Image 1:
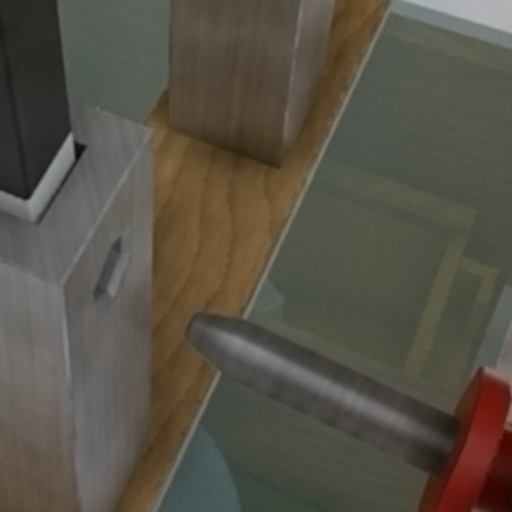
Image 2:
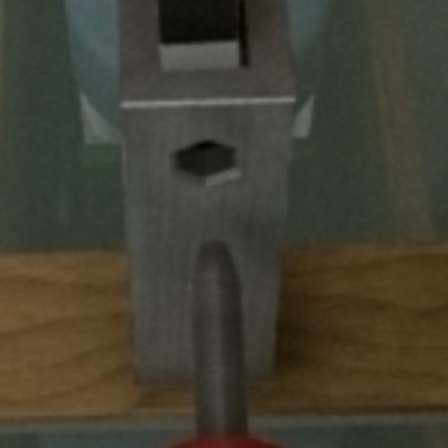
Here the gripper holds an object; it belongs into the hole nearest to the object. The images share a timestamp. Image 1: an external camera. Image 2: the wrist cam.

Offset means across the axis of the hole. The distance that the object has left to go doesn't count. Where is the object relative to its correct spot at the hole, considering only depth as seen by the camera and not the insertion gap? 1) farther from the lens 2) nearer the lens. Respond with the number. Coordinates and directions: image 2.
1

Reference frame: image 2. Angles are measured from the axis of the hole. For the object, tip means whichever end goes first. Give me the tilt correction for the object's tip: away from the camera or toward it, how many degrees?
Away from the camera, 5°

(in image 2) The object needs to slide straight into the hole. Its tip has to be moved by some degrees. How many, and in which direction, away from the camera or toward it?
5 degrees, away from the camera.

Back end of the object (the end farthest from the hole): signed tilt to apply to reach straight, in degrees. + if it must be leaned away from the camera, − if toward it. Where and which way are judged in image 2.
-5°
